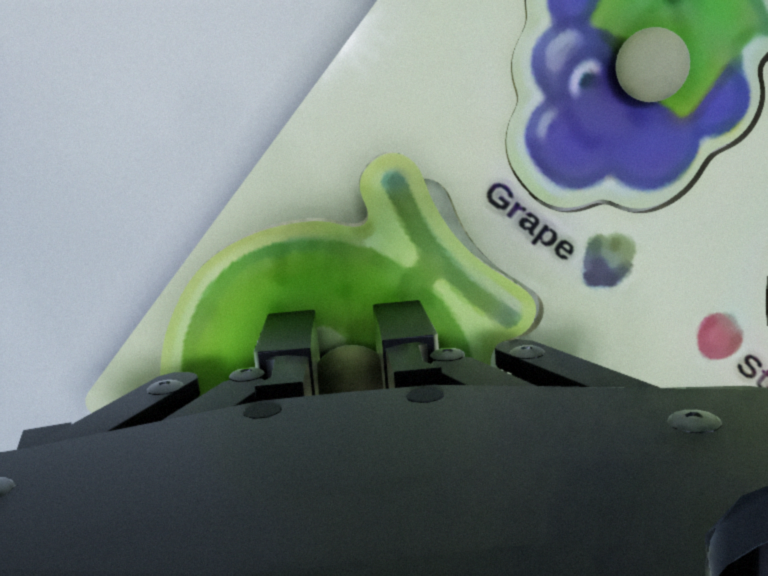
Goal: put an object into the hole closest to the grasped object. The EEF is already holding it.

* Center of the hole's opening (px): x=388, y=345
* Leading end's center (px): x=349, y=345
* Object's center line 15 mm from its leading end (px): x=351, y=372
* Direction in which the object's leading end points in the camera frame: [-0.06, -0.20, 0.98]
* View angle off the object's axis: 16°

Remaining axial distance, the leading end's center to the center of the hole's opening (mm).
Can't tell exactly from nearly end-on: probably 16 to 34 mm. A look from the side would help.
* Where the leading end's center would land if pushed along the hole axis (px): x=345, y=313
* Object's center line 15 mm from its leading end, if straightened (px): x=352, y=370

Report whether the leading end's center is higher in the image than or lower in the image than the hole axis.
Higher

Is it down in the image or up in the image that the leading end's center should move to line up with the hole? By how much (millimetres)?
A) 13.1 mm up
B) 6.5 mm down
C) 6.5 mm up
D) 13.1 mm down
B

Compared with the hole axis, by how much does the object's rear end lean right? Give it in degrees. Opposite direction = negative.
0

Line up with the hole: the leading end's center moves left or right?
Right

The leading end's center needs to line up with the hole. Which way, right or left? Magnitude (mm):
Right, 8.3 mm

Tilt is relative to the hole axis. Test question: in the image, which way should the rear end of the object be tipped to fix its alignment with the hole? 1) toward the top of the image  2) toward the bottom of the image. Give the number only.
1
